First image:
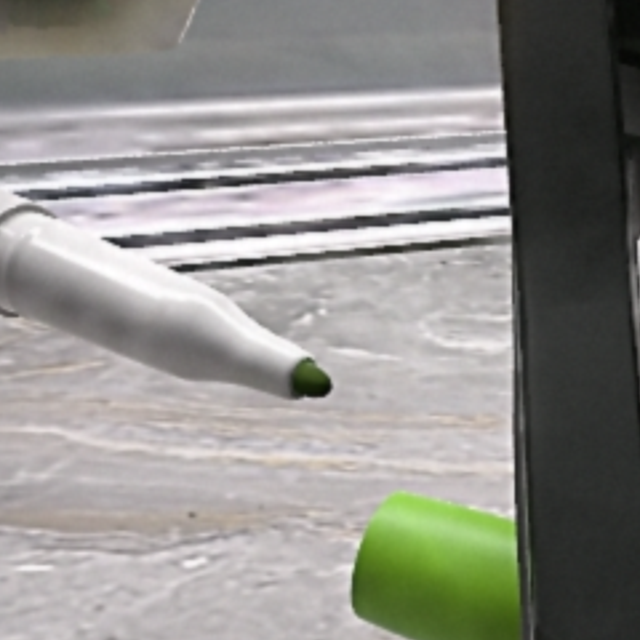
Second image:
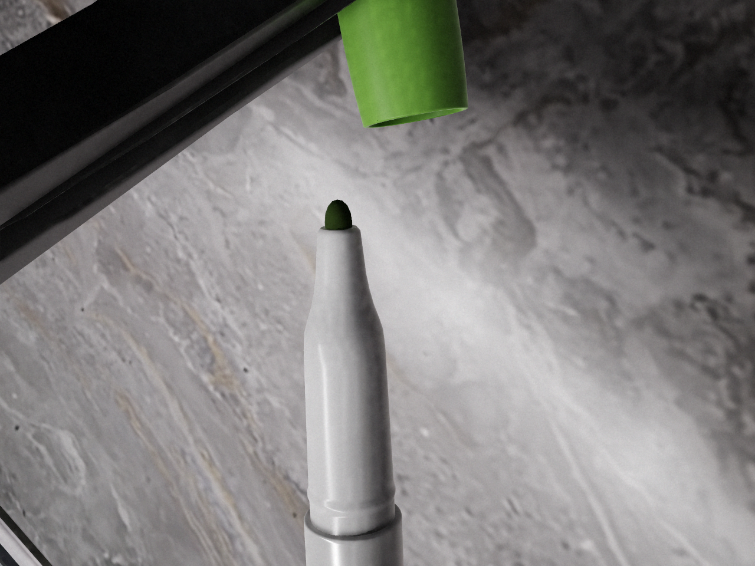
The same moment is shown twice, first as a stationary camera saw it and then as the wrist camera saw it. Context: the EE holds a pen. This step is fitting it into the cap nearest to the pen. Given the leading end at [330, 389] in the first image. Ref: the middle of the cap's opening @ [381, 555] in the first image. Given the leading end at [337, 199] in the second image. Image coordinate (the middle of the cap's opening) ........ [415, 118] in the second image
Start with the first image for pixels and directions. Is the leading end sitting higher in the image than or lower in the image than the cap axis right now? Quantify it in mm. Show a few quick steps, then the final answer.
Leading end at [330, 389], cap at [381, 555]
Gap along the axis ≈ 6.6 mm
Pushed straight in, it lands at [407, 413]
Its miss has a component of 142.7 px toward the top of the picture
Scale that way ≈ 12.57 px/mm
Offset = 142.7 / 12.57 = 11.4 mm
Answer: Higher, 11.4 mm

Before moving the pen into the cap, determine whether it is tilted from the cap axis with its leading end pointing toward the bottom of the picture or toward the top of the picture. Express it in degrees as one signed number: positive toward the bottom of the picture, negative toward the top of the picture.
5

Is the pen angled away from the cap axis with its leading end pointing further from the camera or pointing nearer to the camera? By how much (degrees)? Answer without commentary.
Nearer, 9 deg

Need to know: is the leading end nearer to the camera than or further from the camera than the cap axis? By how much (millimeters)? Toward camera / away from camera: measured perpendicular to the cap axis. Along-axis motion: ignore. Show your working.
The first image: leading end at [330, 389], cap at [381, 555]
The second image: leading end at [337, 199], cap at [415, 118]
Let g be the gap along the axis, d the offset away from the first image's camera, and s the offset downward in the first image
s ≈ -11.4 mm
In the first image it looks 7.8 mm out along the axis: 0.94 g - 0.34 d - 0.02 s = 7.8
In the second image it looks 6.0 mm out along the axis: 1.0 g + 0.06 d + 0.03 s = 6.0
Solving: g = 6.6 mm, d = -4.1 mm
Answer: Nearer, 4.1 mm

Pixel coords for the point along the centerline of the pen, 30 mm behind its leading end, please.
[44, 270]

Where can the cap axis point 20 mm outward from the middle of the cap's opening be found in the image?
[161, 483]

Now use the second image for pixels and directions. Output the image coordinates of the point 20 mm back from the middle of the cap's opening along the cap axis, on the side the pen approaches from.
[449, 309]

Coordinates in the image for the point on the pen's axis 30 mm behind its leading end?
[351, 493]

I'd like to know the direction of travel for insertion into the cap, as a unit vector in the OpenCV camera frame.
[-0.18, -0.98, -0.11]

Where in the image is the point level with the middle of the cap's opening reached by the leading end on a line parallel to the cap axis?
[324, 129]

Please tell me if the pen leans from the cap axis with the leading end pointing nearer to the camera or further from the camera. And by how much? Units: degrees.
Nearer, 7 deg

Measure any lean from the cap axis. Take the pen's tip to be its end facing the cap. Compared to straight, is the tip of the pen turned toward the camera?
Yes
